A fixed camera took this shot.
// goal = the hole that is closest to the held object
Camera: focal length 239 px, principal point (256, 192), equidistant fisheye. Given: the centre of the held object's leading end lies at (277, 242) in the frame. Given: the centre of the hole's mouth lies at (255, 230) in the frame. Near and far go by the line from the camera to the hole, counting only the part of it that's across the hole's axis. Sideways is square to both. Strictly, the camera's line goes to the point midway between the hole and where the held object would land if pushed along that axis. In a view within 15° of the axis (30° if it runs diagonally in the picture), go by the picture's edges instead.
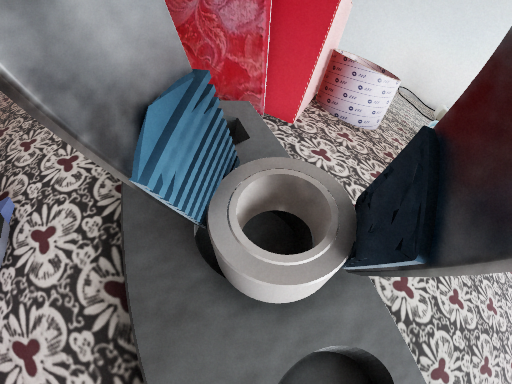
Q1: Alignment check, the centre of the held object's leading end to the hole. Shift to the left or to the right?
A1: left
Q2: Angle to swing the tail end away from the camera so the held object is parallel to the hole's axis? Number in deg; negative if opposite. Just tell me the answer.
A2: +11
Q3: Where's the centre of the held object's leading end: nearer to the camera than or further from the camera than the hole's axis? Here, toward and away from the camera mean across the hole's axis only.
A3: nearer
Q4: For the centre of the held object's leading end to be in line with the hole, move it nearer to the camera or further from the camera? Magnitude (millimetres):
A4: 6 mm further
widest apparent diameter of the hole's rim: 121 px
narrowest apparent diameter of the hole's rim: 97 px
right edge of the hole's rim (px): (311, 254)
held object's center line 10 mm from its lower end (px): (281, 227)
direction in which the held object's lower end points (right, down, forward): [-0.03, 0.61, 0.79]
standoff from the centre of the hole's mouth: 7 mm
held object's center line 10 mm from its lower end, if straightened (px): (287, 223)
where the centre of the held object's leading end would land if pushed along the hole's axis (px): (271, 252)
